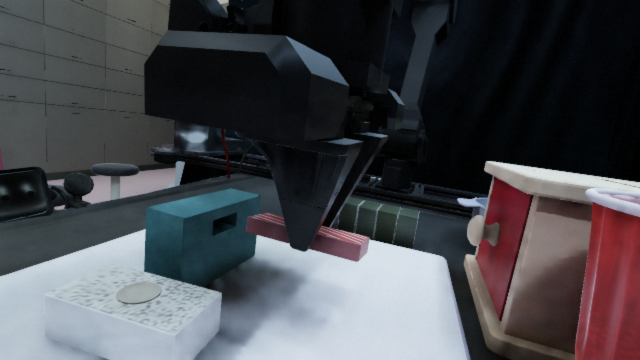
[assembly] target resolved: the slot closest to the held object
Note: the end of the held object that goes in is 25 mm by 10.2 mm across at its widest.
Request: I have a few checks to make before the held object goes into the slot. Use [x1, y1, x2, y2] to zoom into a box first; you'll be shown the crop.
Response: [200, 80, 450, 330]
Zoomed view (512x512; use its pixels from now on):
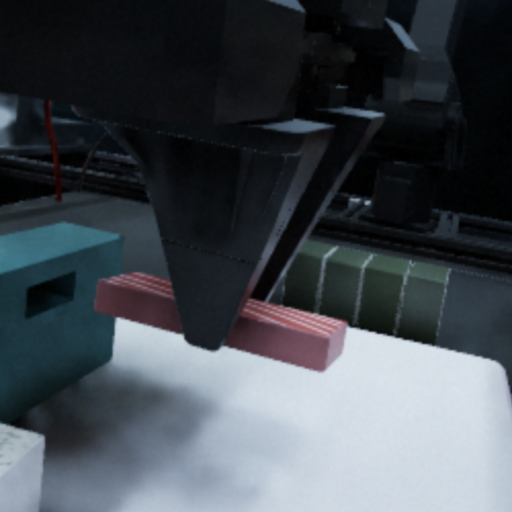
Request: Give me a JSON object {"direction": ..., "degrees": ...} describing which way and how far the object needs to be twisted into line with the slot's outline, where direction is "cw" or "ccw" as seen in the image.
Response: {"direction": "ccw", "degrees": 6}
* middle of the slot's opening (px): x=51, y=294
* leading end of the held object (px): x=116, y=290
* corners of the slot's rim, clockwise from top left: x=27, y=287, x=76, y=270, x=73, y=299, x=24, y=319
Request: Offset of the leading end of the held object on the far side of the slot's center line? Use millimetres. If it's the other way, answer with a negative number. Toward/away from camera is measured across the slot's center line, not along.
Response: +1.1
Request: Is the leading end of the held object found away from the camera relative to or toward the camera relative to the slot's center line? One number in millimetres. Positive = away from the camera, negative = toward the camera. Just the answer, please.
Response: +1.1
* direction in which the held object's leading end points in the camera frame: [-0.92, -0.17, 0.36]
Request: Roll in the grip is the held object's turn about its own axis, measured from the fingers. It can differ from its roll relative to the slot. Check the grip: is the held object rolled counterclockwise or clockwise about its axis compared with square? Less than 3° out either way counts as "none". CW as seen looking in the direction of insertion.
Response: clockwise
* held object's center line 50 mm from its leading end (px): x=256, y=325
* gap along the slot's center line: 22.5 mm
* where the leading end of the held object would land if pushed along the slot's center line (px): x=59, y=275
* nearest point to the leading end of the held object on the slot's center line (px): x=108, y=309
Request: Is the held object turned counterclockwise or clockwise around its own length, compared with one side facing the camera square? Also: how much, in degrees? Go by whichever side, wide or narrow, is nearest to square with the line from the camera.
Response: counterclockwise, 15°
